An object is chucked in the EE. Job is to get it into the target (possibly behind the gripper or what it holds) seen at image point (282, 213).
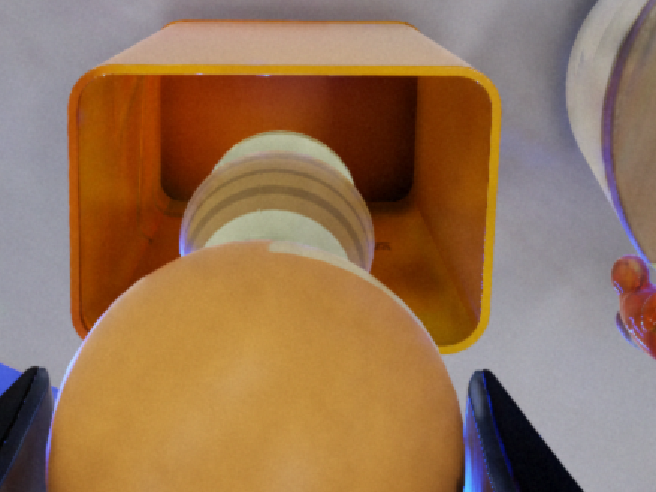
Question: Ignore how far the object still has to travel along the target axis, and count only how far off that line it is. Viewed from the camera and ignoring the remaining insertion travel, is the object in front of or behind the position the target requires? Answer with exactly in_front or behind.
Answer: in_front
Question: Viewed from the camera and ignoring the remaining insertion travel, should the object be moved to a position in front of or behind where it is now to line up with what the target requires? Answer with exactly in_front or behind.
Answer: behind
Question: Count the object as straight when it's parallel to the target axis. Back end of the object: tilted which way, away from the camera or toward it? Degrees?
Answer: Away from the camera, 3°
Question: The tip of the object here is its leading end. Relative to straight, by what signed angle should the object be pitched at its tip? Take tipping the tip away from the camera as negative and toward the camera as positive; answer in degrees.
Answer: -3°
